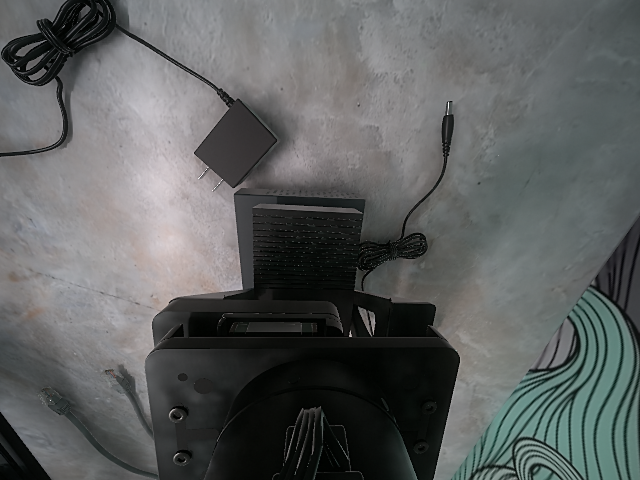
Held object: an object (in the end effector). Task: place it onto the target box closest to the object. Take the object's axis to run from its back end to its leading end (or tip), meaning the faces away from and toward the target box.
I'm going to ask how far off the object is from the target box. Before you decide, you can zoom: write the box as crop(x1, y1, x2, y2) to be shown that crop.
crop(120, 90, 490, 460)
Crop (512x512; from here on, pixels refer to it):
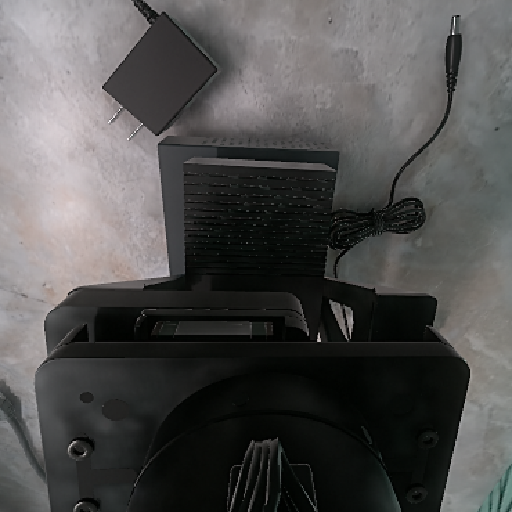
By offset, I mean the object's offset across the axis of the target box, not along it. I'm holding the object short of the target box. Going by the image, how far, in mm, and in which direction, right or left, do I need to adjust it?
4 mm, left
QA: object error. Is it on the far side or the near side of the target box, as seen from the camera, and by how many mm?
Near side, 6 mm
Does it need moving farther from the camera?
Yes.
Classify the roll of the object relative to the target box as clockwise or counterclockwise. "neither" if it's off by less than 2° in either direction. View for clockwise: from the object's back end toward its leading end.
neither
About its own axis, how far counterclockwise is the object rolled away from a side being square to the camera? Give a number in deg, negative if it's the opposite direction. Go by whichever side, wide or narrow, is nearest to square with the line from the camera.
-3
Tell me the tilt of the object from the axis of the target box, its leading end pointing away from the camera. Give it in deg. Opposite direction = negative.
9
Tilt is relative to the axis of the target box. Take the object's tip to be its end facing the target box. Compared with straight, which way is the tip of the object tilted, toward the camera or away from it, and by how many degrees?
Away from the camera, 9°
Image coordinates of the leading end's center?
(254, 282)
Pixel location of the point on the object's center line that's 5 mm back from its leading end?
(254, 287)
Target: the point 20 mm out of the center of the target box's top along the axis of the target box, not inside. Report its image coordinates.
(247, 288)
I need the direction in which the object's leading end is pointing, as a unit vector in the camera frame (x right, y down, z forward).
[-0.08, -0.26, 0.96]
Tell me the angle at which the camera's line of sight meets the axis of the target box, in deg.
35°
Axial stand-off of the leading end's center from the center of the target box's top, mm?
22 mm
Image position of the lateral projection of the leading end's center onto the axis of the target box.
(246, 291)
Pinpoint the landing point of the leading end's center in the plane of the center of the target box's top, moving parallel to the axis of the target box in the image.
(254, 260)
